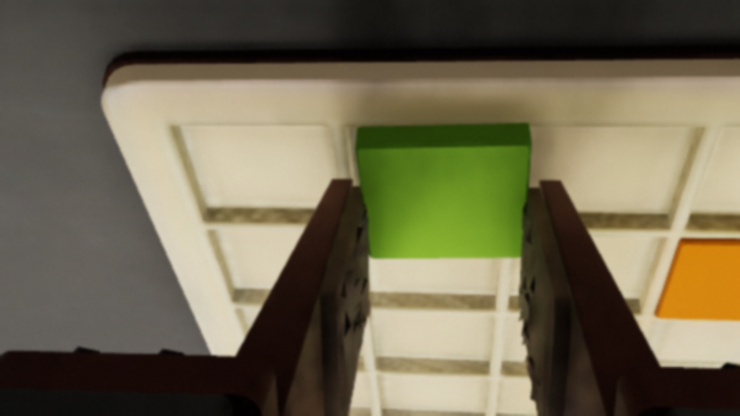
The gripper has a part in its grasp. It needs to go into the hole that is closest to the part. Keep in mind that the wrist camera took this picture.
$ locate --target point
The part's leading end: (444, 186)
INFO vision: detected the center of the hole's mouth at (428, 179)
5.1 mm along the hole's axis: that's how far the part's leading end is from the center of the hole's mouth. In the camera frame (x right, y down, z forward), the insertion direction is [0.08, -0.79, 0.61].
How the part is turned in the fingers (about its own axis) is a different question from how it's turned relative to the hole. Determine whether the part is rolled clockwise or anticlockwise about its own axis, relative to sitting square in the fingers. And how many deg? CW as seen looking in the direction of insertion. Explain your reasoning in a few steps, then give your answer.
Across its leading end, its midline runs from (364, 187) to (526, 184)
Square in the fingers, that would run from (364, 185) to (526, 186)
So it's rolled about 2° anticlockwise
Final answer: 2° anticlockwise

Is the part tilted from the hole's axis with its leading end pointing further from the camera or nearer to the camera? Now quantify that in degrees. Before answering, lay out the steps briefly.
If it were straight, the part would be seen about 50° from end-on
It's seen about 45° from end-on
Its back end leans 50 - 45 = 5° nearer to the camera, so its leading end points further from the camera
Final answer: 5° further

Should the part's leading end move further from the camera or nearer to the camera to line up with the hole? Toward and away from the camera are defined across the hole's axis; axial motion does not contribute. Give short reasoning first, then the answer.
Leading end at (444, 186), hole at (428, 179)
Gap along the axis ≈ 5.1 mm
Pushed straight in, it lands at (445, 162)
Its miss has a component of 18.0 px nearer to the camera
Scale that way ≈ 3.88 px/mm
Offset = 18.0 / 3.88 = 4.6 mm
Final answer: Further

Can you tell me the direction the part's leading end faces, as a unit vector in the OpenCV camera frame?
[0.06, -0.72, 0.69]

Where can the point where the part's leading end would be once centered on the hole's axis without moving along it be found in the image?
(427, 203)
